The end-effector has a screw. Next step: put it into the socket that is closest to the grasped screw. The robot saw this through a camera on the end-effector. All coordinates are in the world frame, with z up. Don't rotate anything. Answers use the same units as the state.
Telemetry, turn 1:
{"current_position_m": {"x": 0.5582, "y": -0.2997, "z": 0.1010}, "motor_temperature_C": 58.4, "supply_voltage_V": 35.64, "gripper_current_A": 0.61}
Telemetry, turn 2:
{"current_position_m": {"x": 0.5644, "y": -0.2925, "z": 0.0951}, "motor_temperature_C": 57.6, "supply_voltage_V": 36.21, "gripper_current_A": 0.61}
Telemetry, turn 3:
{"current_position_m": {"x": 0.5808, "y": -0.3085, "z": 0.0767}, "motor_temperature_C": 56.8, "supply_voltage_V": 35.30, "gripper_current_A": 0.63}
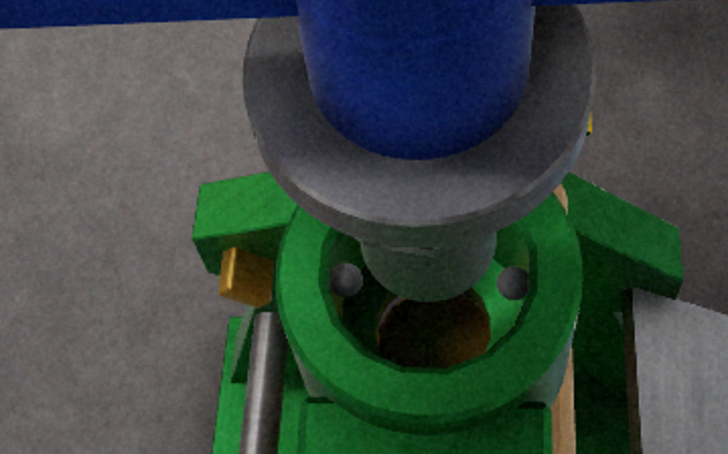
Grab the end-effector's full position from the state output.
{"x": 0.5808, "y": -0.3085, "z": 0.0767}
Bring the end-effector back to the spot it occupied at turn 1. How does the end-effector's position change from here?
{"x": -0.0226, "y": 0.0088, "z": 0.0243}
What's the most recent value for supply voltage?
35.30 V
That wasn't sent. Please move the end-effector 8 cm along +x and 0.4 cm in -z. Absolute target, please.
{"x": 0.6608, "y": -0.3085, "z": 0.0727}
